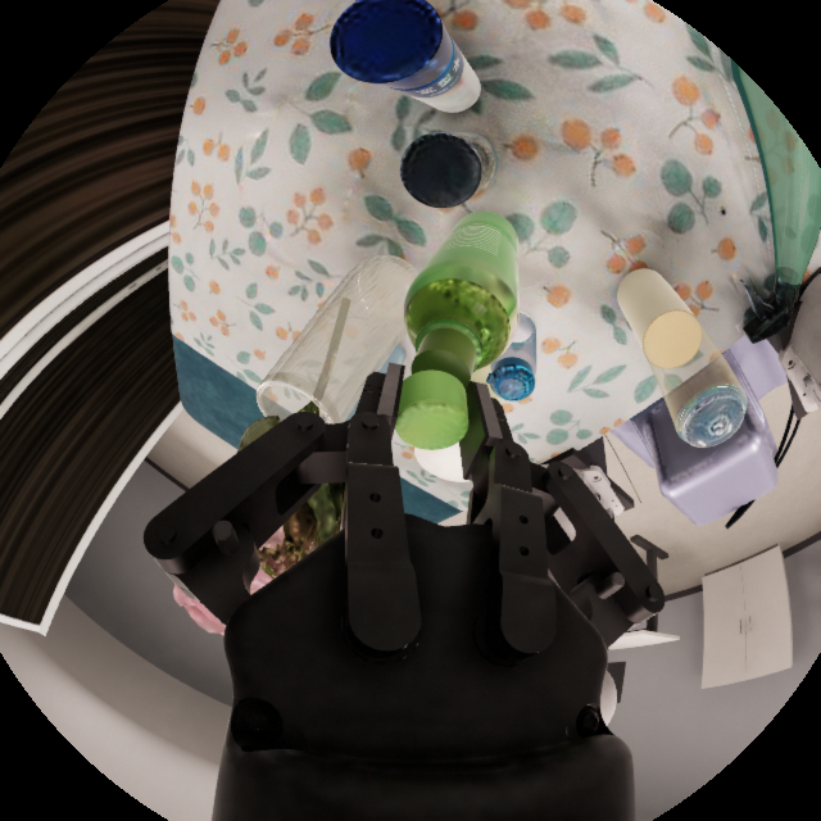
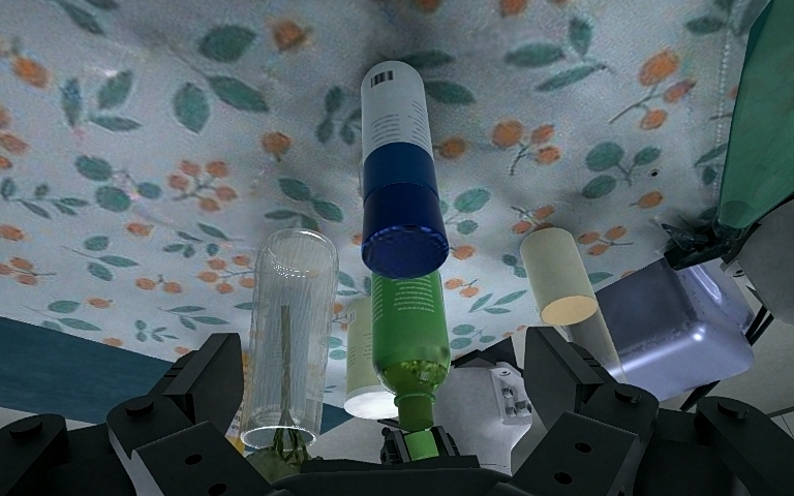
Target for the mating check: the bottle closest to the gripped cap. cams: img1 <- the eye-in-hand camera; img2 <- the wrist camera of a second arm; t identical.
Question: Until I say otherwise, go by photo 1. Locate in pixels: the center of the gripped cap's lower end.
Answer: x=431, y=396

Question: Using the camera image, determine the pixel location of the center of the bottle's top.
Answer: x=440, y=374

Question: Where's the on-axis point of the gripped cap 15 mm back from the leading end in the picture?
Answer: x=431, y=423

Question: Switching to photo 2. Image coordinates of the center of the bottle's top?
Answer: x=416, y=424

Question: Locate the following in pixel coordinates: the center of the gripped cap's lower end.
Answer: x=413, y=438

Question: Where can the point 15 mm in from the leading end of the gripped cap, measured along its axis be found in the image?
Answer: x=419, y=459

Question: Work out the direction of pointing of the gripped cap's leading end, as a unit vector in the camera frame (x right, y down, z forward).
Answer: [-0.28, -0.76, 0.58]

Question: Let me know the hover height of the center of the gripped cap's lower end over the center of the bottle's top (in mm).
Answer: 8 mm

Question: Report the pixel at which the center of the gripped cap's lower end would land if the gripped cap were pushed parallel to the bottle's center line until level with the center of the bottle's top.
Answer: x=412, y=427

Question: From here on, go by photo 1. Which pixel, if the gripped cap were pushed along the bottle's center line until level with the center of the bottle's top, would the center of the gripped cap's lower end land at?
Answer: x=435, y=384

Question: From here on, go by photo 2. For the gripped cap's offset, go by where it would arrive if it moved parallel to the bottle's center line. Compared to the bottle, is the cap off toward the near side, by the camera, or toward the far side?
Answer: Toward the far side, 5 mm.

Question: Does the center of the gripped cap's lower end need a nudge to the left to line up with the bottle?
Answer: No

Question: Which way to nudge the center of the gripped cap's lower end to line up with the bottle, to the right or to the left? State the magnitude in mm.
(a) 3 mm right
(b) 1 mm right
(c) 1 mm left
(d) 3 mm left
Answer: a

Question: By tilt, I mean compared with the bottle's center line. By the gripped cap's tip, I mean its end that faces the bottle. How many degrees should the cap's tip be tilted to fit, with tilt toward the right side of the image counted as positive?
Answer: 14°

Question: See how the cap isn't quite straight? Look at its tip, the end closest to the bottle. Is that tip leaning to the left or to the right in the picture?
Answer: Left

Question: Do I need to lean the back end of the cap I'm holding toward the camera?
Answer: Yes.

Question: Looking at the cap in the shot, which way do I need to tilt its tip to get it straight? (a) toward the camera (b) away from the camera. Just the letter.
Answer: b
